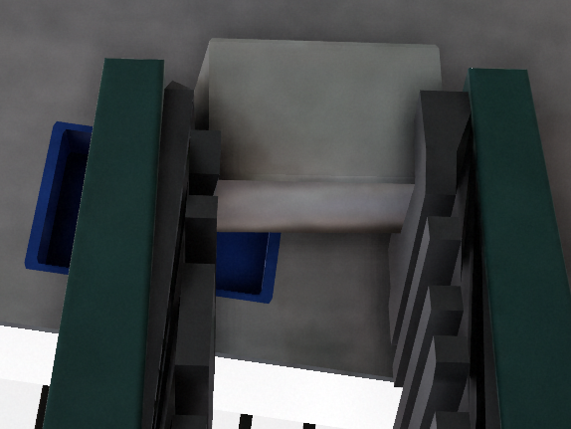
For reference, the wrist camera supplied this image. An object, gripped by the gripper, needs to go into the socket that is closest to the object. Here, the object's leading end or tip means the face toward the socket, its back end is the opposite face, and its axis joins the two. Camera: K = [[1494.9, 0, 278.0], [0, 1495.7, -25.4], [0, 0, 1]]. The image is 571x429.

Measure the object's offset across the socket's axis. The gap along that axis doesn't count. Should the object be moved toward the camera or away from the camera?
away from the camera

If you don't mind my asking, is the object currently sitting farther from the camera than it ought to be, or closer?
closer

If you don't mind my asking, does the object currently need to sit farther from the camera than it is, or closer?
farther

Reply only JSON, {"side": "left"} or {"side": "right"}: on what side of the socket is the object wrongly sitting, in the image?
{"side": "right"}

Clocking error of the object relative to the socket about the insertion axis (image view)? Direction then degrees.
CCW 8 deg

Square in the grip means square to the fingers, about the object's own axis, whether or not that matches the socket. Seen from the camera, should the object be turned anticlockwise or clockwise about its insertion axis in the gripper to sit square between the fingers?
Clockwise

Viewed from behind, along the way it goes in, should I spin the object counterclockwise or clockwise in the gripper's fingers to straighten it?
clockwise

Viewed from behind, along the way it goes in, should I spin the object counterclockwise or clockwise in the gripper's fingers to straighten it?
clockwise

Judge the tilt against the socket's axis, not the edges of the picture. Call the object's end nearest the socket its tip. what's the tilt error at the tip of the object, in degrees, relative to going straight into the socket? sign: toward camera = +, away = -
+4°
